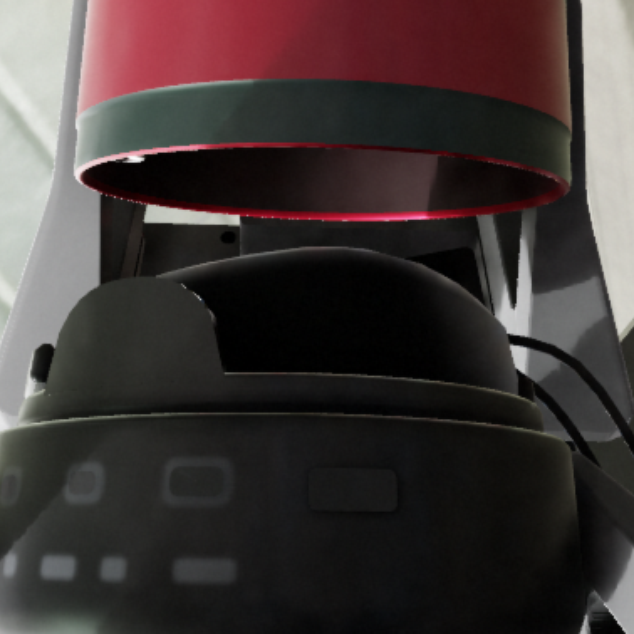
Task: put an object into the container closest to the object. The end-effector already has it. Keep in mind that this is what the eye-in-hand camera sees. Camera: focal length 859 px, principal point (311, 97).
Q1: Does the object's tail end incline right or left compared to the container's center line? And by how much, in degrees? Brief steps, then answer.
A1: Leading end at (315, 277)
30 mm back along its center line: (313, 530)
If it were straight, that would be at (308, 524)
The difference has a component of 5.0 px right
At about 8.33 px/mm, that's 5.0 / 8.33 = 0.6 mm
Its tail end leans asin(0.6 / 30) = 1° that way, so its leading end points left
=> Right, 1°
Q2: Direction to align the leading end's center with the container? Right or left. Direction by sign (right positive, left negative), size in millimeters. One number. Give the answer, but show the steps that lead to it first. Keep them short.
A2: Leading end at (315, 277), container at (321, 191)
Gap along the axis ≈ 11.4 mm
Pushed straight in, it lands at (317, 191)
Its miss has a component of 3.5 px left
Scale that way ≈ 7.36 px/mm
Offset = 3.5 / 7.36 = 0.5 mm
=> +0.5
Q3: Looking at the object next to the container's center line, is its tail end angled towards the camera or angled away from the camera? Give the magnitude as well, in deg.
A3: Towards, 13°
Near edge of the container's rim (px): (322, 146)
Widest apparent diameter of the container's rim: 477 px
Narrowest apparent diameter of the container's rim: 72 px
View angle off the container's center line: 82°
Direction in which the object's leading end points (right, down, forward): [0.01, -0.89, 0.46]
